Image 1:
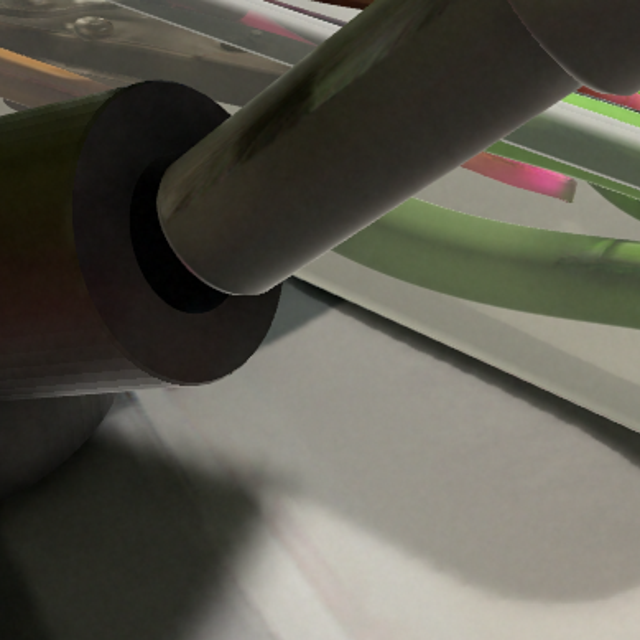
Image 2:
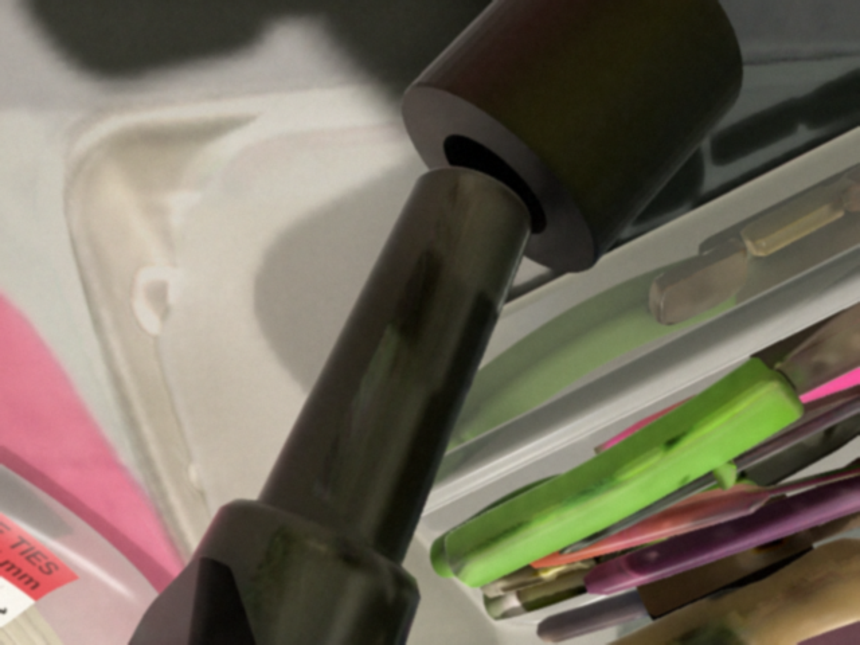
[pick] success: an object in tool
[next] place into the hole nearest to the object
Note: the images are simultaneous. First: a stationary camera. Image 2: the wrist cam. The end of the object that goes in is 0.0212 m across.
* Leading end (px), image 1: [216, 231]
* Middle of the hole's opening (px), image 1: [189, 233]
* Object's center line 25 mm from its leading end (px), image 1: [346, 135]
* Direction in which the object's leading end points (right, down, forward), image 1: [-0.76, 0.43, 0.48]
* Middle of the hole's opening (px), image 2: [493, 186]
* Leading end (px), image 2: [474, 205]
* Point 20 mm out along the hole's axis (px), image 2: [412, 273]
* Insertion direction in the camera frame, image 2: [0.66, -0.73, 0.17]
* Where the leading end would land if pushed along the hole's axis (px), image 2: [492, 185]
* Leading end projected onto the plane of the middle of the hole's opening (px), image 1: [190, 235]
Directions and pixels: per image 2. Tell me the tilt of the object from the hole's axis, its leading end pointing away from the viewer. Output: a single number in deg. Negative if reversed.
14
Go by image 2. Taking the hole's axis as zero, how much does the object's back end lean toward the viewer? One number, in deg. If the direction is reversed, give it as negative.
14
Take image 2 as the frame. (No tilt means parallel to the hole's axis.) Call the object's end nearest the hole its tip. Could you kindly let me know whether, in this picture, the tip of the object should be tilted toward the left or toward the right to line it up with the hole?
The tip should be tilted toward the right.
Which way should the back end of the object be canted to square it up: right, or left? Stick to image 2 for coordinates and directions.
It should be canted left.
